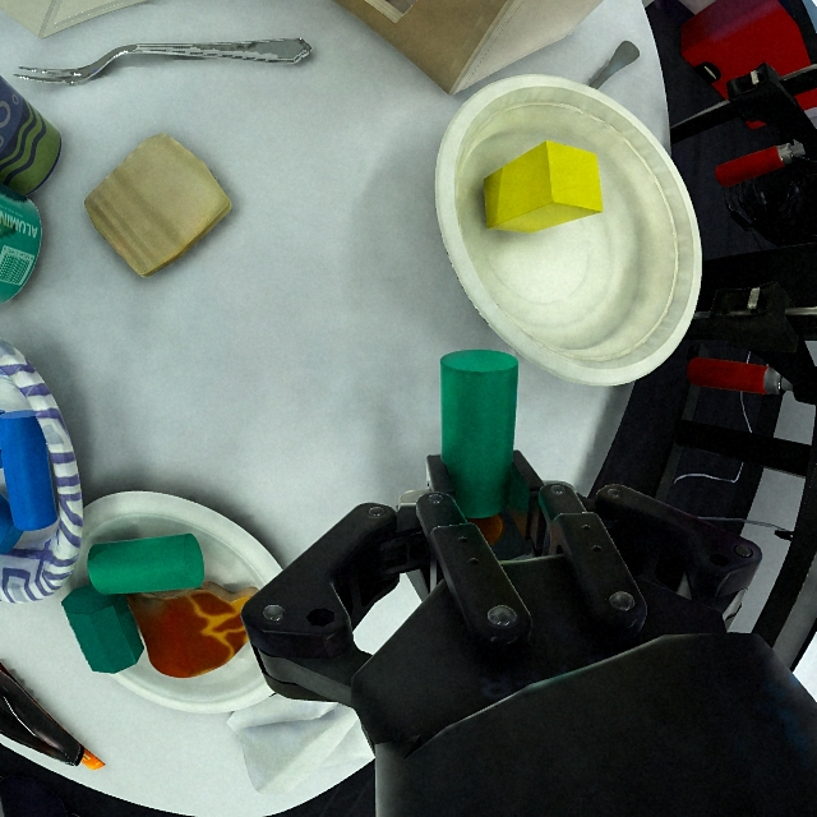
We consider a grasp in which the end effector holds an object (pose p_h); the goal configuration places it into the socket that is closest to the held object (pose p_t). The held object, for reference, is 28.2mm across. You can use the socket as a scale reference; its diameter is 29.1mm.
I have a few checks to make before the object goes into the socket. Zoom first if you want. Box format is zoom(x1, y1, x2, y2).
zoom(290, 300, 620, 630)
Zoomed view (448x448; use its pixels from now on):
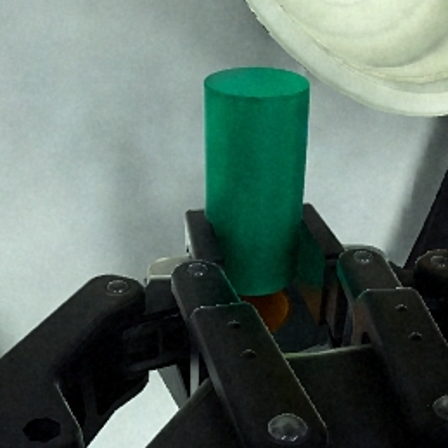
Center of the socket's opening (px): [240, 304]
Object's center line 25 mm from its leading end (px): [254, 197]
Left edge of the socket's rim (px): [192, 301]
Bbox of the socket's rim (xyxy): [192, 275, 287, 336]
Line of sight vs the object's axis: 55 degrees
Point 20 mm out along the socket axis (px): [242, 250]
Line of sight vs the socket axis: 50 degrees
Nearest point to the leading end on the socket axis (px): [241, 284]
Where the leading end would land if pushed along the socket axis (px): [250, 288]
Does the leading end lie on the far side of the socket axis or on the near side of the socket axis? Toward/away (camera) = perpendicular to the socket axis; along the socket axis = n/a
Far side
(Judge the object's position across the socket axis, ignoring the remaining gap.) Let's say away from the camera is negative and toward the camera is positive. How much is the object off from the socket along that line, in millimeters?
-8.2 mm
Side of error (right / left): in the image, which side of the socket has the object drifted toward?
Right
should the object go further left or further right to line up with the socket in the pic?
further left
